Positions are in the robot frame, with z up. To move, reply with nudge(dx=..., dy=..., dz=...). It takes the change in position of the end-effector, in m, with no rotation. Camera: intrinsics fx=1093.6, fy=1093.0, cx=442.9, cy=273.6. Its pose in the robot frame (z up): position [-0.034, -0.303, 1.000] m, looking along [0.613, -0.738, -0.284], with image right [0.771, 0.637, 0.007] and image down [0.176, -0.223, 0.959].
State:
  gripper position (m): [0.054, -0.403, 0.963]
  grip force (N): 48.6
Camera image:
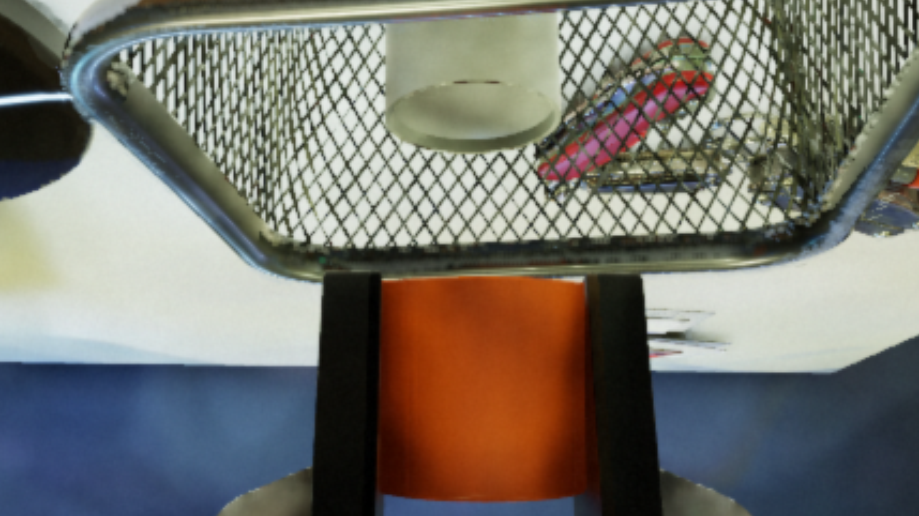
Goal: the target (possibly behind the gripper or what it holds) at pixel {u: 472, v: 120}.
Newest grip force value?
48.6 N
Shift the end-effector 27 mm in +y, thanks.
nudge(dx=0.000, dy=0.027, dz=0.000)
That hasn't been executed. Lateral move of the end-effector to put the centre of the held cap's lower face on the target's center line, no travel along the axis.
nudge(dx=0.003, dy=-0.004, dz=0.000)
